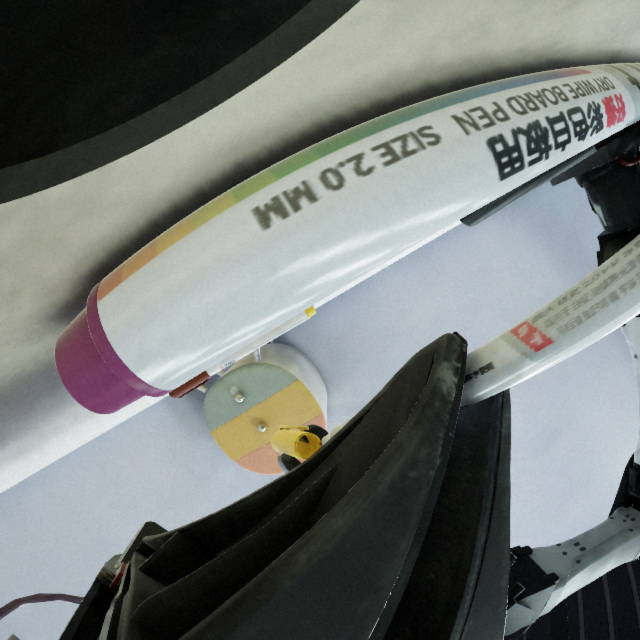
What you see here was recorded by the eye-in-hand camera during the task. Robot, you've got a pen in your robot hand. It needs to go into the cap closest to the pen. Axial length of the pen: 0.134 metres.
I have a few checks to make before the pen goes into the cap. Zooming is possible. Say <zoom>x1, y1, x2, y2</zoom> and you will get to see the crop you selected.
<zoom>260, 400, 360, 500</zoom>
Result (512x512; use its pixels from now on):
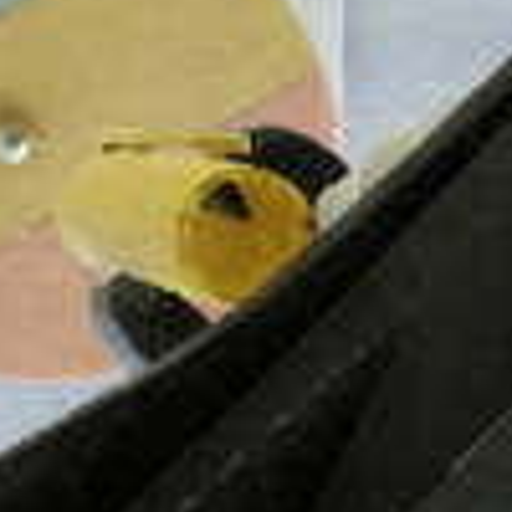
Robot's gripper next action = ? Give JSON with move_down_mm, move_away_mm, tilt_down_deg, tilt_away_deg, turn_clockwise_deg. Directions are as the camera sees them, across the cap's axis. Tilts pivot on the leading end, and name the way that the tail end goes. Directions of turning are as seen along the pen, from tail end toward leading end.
{"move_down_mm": 1.6, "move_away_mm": -2.3, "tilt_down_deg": 15, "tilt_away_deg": -7, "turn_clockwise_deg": 0}
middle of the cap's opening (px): (247, 237)
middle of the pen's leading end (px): (309, 226)
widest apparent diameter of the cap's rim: 123 px
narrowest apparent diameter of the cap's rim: 118 px
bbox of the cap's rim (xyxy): [186, 176, 306, 298]
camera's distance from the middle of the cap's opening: 12.3 cm
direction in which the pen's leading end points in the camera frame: [-0.49, 0.49, 0.72]
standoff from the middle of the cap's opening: 7 mm
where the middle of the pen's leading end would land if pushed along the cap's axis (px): (279, 222)
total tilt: 16.4 degrees
